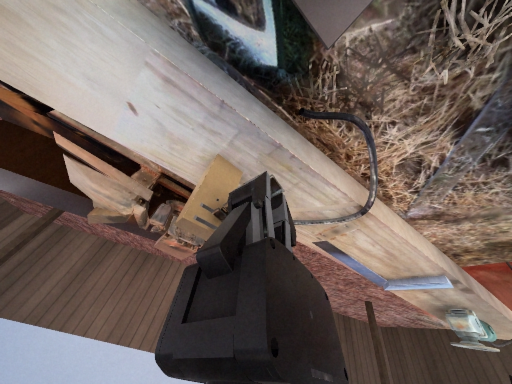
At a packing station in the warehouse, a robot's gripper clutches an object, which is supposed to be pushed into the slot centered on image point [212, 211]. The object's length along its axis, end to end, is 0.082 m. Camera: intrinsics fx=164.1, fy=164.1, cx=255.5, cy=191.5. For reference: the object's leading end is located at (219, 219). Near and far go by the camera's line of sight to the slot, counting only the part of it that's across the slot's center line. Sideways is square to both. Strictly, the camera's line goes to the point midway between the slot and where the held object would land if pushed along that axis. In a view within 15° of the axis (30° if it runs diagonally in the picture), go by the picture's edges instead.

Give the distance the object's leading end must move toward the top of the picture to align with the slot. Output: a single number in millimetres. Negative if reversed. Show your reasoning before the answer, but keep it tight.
Leading end at (219, 219), slot at (212, 211)
Gap along the axis ≈ 3.5 mm
Pushed straight in, it lands at (217, 219)
Its miss has a component of 9.8 px toward the bottom of the picture
Scale that way ≈ 0.84 px/mm
Offset = 9.8 / 0.84 = 11.7 mm
Answer: 11.7
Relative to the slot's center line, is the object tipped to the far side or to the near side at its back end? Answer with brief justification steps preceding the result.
If it were straight, the object would be seen about 34° from end-on
It's seen about 58° from end-on
Its back end leans 58 - 34 = 24° to the far side, so its leading end points to the near side
Answer: far side
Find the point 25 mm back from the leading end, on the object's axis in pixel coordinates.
(235, 209)
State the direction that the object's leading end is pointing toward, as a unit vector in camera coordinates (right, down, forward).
[-0.82, 0.49, 0.29]
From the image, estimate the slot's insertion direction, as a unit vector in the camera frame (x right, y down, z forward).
[-0.65, 0.40, 0.64]
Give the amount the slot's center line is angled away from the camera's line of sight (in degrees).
34
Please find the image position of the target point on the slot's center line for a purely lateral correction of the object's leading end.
(214, 210)
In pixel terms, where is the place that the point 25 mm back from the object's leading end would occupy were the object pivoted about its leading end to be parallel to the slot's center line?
(230, 212)
